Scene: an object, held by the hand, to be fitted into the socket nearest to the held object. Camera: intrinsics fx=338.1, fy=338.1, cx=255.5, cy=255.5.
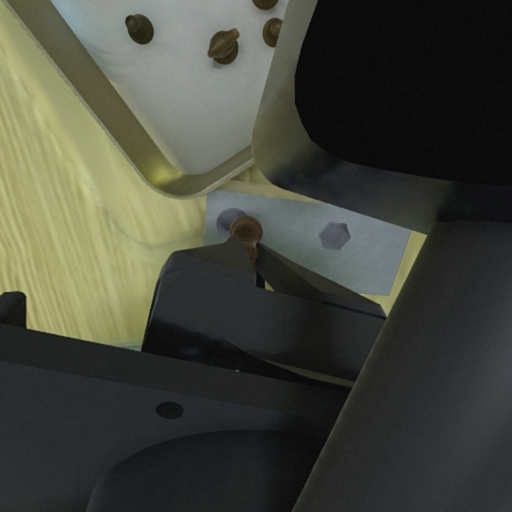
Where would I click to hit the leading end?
(246,229)
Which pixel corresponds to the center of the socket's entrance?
(233,224)
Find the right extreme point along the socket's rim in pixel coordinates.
(250,224)
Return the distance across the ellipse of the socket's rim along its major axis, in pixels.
34 px
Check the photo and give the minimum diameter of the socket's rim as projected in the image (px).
32 px
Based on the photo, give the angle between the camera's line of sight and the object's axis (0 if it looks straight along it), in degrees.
28 degrees
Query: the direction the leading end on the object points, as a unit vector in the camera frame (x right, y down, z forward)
[-0.02, -0.53, 0.84]
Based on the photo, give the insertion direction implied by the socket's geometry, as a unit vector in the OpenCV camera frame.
[-0.04, -0.41, 0.91]
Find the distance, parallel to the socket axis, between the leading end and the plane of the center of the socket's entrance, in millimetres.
35 mm
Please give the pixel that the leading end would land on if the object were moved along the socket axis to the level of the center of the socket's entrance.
(245,209)
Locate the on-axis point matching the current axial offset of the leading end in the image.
(231,247)
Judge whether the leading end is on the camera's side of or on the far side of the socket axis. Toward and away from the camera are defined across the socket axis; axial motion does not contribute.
Camera's side
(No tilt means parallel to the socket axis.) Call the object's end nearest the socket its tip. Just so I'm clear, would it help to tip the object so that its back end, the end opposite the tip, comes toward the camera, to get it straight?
Yes
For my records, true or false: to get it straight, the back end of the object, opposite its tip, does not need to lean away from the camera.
True
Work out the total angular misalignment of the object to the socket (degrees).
8 degrees
